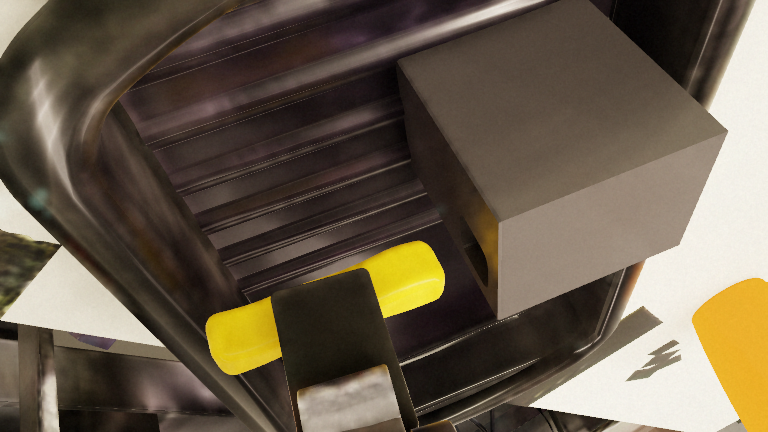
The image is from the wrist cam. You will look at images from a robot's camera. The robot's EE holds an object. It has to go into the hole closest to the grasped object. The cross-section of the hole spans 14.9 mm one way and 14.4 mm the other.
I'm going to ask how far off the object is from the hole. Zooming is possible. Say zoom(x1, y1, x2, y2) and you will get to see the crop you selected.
zoom(350, 130, 530, 310)
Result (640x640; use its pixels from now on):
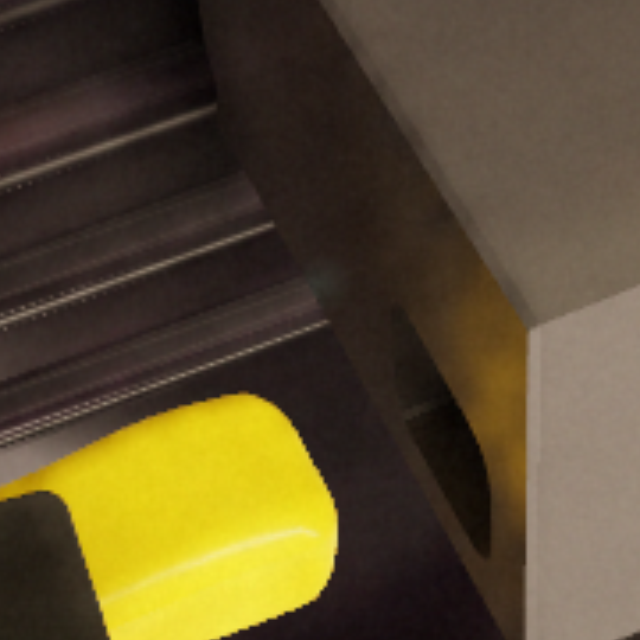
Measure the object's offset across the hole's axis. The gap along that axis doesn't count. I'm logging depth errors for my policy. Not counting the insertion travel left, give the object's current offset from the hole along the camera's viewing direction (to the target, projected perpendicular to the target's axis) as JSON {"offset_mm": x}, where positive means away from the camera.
{"offset_mm": 2.8}
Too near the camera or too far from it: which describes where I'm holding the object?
Too far from it.
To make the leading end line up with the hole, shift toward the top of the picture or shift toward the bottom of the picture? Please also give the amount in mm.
0.0 mm
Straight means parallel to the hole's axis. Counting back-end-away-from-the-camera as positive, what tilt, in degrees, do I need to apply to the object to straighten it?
3.7 degrees
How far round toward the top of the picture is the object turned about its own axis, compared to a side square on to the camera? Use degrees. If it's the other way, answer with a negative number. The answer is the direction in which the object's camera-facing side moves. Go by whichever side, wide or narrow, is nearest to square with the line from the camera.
25.0
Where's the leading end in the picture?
(315, 483)
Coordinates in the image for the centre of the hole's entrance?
(440, 432)
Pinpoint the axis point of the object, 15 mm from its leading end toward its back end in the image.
(99, 565)
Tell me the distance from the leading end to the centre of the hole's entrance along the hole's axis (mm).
8.3 mm
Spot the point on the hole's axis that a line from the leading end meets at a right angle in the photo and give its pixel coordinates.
(321, 480)
